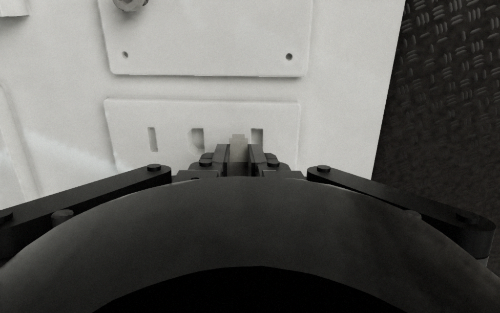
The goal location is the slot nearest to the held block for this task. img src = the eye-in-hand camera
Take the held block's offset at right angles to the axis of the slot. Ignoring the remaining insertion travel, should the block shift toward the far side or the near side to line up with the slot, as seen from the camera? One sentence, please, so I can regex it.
It should shift toward the far side.

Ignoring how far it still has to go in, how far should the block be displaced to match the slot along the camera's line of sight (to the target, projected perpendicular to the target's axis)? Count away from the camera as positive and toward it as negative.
+1.5 mm

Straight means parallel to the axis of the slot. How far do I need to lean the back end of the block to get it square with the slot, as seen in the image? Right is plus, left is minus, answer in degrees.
-6°

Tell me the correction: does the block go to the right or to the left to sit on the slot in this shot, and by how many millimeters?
To the right, 9.8 millimeters
